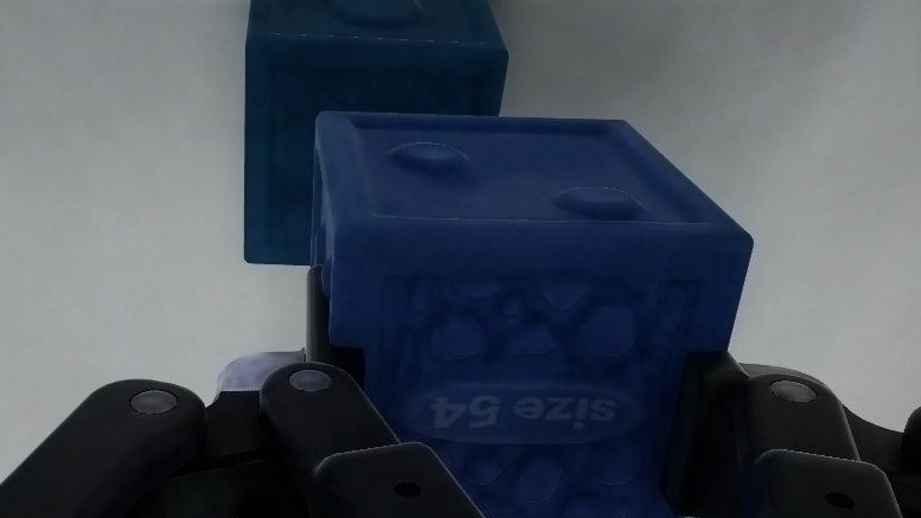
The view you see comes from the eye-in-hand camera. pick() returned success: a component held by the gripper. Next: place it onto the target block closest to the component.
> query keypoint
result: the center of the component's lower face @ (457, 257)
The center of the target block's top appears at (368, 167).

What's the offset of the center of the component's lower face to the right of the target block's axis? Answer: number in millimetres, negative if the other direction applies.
+14.2

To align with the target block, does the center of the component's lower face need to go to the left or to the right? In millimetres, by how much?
left, 14.2 mm

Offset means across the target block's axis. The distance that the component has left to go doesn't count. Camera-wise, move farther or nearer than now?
Farther

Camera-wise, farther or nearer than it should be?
Nearer

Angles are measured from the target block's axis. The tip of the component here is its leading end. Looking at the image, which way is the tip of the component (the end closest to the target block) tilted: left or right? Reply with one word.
left

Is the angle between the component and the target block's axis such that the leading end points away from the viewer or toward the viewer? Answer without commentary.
away

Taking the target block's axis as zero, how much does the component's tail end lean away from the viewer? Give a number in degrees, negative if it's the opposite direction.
-8.5
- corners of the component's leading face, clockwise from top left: (315, 108), (628, 116), (579, 386), (305, 382)
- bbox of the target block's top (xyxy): [243, 40, 511, 275]
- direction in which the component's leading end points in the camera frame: [-0.03, -0.47, 0.88]
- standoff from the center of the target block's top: 44.9 mm
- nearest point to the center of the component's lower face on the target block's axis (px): (382, 282)
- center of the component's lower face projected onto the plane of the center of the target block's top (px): (431, 144)
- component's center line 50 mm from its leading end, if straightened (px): (500, 446)
